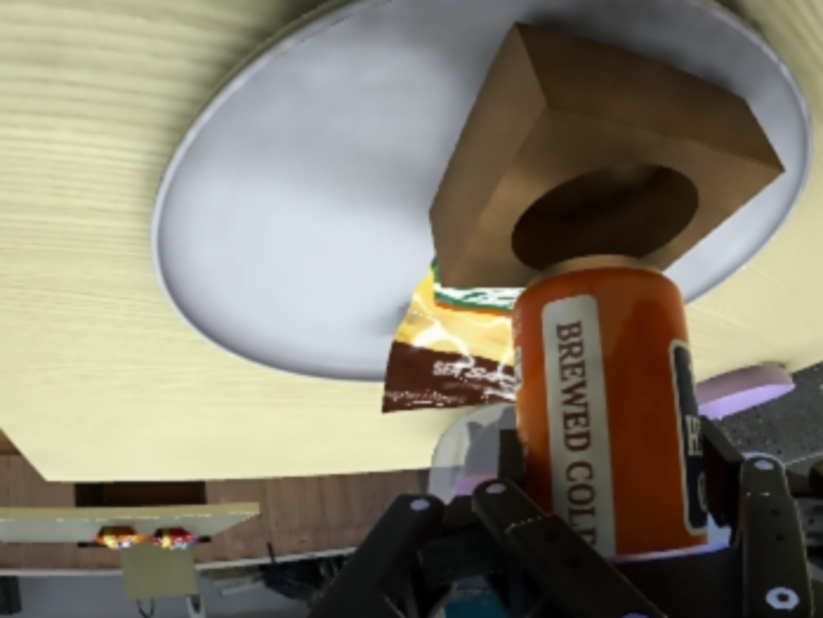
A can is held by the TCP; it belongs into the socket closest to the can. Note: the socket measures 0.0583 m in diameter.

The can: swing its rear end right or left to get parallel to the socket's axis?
Right
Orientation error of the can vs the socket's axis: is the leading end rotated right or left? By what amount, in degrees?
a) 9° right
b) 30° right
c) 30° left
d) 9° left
a
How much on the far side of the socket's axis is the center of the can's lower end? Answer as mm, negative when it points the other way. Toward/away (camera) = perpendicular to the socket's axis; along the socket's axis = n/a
25.5
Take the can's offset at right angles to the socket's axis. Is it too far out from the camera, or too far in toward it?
Too far out from the camera, 25.5 mm.
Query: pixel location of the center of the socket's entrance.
(607, 226)
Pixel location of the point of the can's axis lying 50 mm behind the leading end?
(608, 431)
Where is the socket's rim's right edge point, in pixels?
(698, 200)
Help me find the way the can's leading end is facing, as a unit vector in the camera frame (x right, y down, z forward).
[-0.05, -0.97, 0.23]
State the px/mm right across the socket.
3.3
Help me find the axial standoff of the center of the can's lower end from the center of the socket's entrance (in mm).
5.8 mm
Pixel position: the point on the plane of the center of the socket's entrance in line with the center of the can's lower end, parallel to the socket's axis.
(590, 270)
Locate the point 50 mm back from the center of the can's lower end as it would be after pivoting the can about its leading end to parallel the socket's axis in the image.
(633, 427)
